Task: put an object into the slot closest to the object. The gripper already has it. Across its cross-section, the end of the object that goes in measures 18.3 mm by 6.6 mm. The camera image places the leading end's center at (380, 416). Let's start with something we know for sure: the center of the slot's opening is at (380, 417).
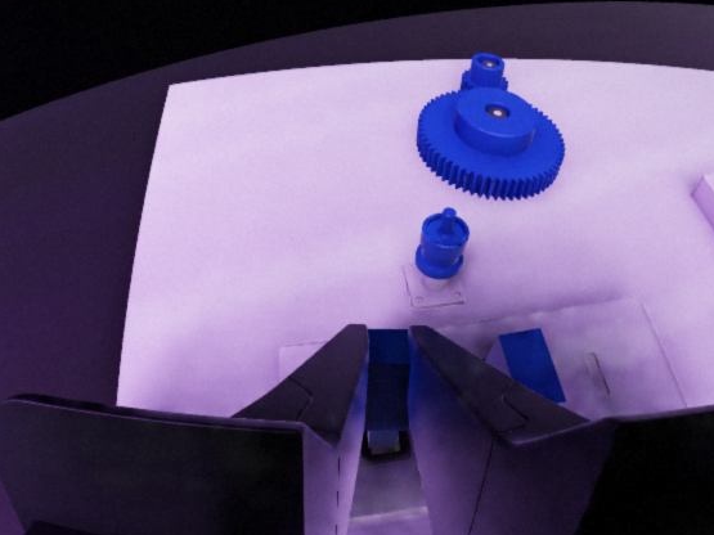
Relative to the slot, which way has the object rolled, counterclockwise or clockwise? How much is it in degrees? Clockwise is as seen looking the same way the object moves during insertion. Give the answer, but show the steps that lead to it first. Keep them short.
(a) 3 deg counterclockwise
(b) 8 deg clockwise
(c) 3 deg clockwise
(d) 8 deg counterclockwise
Across its leading end, its midline runs from (367, 416) to (394, 416)
Matched to the slot, that would run from (367, 417) to (393, 414)
So it's rolled about 8° clockwise
Final answer: b
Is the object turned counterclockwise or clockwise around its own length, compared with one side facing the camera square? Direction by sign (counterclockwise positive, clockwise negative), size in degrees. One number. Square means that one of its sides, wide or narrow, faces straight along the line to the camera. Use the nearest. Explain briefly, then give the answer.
Across its leading end, its midline runs from (367, 416) to (394, 416)
Square to the camera, that would run from (367, 414) to (393, 417)
So it's rolled about 8° counterclockwise
Final answer: 8
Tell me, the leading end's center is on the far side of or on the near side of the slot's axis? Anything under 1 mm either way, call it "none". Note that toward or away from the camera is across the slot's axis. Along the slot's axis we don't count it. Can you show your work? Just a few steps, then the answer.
Leading end at (380, 416), slot at (380, 417)
Gap along the axis ≈ 6.3 mm
Pushed straight in, it lands at (379, 424)
Its miss has a component of 7.1 px to the near side
Scale that way ≈ 3.62 px/mm
Offset = 7.1 / 3.62 = 2.0 mm
Final answer: near side
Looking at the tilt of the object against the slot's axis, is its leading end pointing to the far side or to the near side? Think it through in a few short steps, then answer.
If it were straight, the object would be seen about 21° from end-on
It's seen about 34° from end-on
Its upper end leans 34 - 21 = 13° to the far side, so its leading end points to the near side
Final answer: near side
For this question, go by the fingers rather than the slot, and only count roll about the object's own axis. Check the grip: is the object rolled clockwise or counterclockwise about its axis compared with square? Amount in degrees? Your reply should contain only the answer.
counterclockwise, 1 deg
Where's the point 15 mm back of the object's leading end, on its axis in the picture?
(385, 378)
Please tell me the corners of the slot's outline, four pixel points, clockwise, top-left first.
(360, 385), (388, 382), (401, 450), (371, 455)
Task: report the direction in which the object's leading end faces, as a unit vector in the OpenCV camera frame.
[0.01, 0.79, 0.61]
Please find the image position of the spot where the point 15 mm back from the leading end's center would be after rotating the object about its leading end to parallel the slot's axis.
(384, 392)
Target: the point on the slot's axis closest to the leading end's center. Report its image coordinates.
(381, 408)
